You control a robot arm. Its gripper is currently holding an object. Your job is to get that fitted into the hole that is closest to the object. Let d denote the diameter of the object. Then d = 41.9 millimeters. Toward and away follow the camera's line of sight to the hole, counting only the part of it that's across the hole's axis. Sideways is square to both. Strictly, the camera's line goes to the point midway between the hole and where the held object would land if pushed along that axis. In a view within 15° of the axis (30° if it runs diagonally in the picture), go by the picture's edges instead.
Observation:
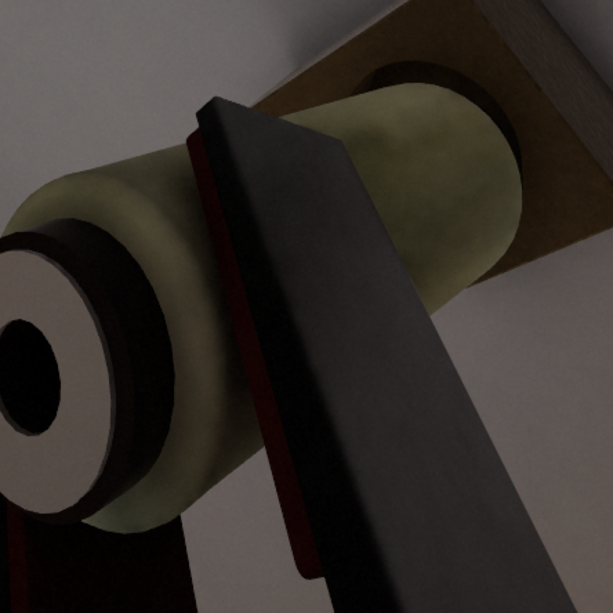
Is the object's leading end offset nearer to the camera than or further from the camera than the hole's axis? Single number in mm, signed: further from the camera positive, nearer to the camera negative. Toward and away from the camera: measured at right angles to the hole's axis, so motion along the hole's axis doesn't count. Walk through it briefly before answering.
Leading end at (434, 174), hole at (426, 147)
Gap along the axis ≈ 13.2 mm
Pushed straight in, it lands at (449, 149)
Its miss has a component of 10.9 px nearer to the camera
Scale that way ≈ 3.55 px/mm
Offset = 10.9 / 3.55 = 3.1 mm
Answer: -3.1
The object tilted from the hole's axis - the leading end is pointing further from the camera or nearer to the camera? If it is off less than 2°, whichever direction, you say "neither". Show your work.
Leading end at (434, 174)
50 mm back along its center line: (334, 222)
If it were straight, that would be at (355, 307)
The difference has a component of 46.2 px nearer to the camera
At about 4.58 px/mm, that's 46.2 / 4.58 = 10.1 mm
Its tail end leans asin(10.1 / 50) = 12° that way, so its leading end points further from the camera
Answer: Further
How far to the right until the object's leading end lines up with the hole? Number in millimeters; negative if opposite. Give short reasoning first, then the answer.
Leading end at (434, 174), hole at (426, 147)
Gap along the axis ≈ 13.2 mm
Pushed straight in, it lands at (449, 149)
Its miss has a component of 20.5 px to the right
Scale that way ≈ 4.41 px/mm
Offset = 20.5 / 4.41 = 4.6 mm
Answer: -4.6
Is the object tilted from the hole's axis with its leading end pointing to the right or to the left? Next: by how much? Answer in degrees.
12° right
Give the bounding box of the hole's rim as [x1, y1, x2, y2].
[342, 61, 521, 233]
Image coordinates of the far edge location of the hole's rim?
(387, 211)
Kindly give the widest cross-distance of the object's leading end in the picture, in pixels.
186
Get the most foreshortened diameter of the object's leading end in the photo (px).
157
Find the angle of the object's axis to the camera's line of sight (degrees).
23
